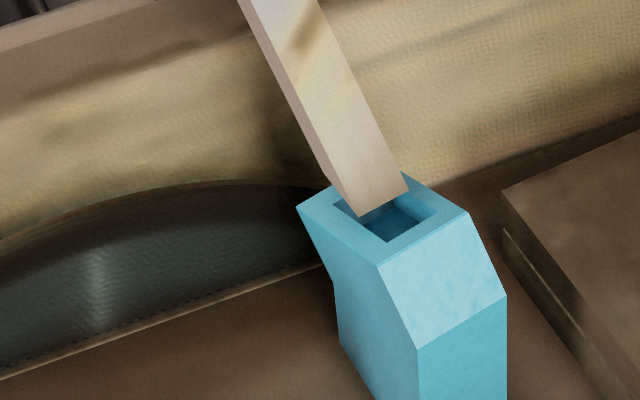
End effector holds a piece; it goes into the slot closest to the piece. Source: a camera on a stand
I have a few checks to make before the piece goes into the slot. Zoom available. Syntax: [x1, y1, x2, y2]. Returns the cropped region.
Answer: [200, 0, 530, 330]
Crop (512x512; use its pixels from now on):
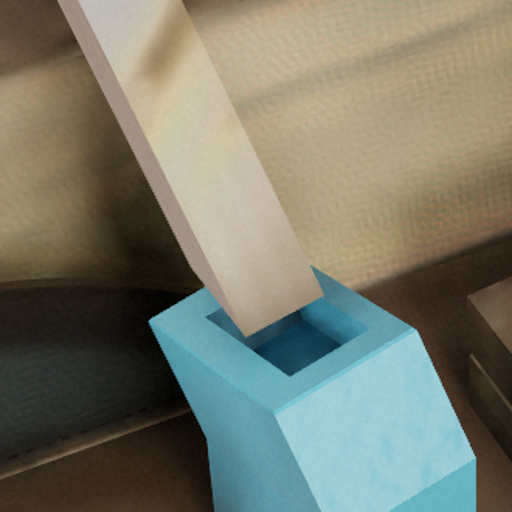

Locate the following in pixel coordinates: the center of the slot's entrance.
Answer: (285, 322)

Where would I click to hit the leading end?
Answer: (255, 281)

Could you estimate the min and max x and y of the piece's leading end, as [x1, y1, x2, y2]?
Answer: [191, 228, 324, 337]

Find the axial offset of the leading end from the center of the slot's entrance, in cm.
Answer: 0.5 cm

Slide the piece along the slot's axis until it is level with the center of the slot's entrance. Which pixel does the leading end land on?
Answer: (266, 302)

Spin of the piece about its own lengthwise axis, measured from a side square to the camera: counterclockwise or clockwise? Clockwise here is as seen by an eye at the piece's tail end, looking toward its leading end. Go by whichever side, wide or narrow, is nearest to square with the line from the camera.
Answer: counterclockwise

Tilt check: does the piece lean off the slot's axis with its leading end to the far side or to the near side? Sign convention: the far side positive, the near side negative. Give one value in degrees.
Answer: +0.2

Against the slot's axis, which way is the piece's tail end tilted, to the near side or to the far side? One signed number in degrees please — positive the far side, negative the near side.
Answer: -0.2

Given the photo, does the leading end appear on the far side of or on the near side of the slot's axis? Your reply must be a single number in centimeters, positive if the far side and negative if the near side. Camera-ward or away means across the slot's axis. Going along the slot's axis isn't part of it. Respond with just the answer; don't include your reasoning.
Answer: +1.2

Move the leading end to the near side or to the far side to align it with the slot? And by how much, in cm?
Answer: near side, 1.2 cm

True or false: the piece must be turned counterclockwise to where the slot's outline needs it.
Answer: True

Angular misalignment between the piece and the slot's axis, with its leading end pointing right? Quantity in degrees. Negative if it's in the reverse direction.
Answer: +0.5
